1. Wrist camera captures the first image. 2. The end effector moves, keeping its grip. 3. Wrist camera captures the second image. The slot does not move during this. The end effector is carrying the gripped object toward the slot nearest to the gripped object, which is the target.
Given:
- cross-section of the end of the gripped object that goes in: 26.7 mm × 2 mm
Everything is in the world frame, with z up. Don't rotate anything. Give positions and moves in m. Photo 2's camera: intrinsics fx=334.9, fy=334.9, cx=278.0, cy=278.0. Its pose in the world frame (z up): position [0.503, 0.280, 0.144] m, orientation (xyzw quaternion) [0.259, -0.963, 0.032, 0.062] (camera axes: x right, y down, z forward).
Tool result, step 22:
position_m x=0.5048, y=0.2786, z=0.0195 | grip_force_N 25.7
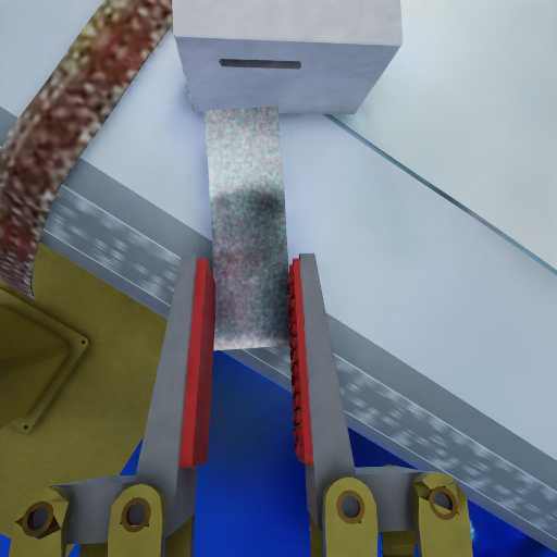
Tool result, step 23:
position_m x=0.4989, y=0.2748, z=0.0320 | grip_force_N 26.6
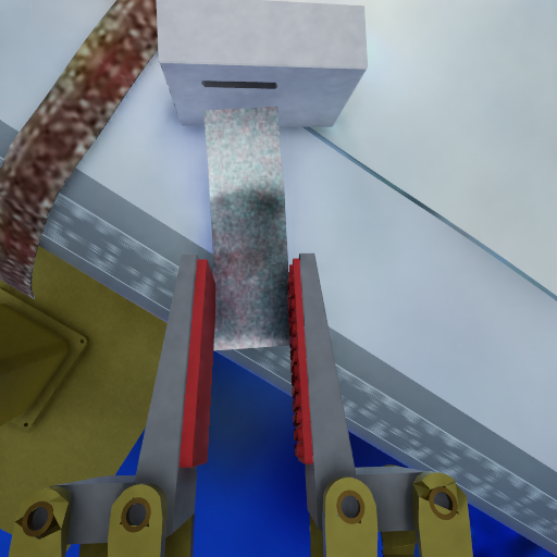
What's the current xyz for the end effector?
x=0.4989, y=0.2748, z=0.0320

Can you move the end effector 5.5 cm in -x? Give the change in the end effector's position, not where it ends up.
x=-0.0550, y=0.0000, z=0.0000

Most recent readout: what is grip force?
26.6 N

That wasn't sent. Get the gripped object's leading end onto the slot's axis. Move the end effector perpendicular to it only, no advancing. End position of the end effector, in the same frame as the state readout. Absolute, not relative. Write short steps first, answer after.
Now at x=0.4989, y=0.2748, z=0.0320
Move by x=-0.0005, y=-0.0003, z=-0.0092
x: 0.4989 - 0.0005 = 0.4984
y: 0.2748 - 0.0003 = 0.2745
z: 0.0320 - 0.0092 = 0.0228
Final answer: x=0.4984, y=0.2745, z=0.0228
